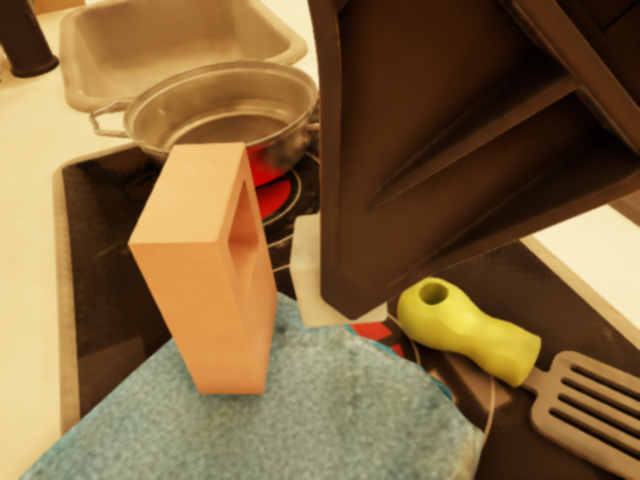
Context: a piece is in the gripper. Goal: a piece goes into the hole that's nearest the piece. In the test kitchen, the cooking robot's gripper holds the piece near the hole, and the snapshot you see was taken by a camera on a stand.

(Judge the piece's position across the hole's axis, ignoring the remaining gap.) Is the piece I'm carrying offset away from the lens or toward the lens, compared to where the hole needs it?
It's offset away from the lens.
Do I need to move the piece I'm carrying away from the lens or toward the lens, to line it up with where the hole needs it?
I need to move it toward the lens.
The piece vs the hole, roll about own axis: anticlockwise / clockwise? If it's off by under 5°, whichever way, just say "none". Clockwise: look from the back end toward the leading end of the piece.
clockwise
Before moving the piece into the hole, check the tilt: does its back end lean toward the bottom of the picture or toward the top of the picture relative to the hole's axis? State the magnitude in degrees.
up, 5°
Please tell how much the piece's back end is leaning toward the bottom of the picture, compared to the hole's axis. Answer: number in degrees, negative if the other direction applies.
-5
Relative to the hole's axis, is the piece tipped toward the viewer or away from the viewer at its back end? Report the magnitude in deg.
toward, 1°
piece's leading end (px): (298, 270)
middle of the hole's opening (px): (245, 241)
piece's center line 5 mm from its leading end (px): (316, 269)
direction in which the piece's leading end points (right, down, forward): [-0.99, 0.10, 0.12]
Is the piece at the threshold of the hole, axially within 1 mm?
no
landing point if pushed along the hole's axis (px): (250, 271)
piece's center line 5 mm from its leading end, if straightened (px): (316, 270)
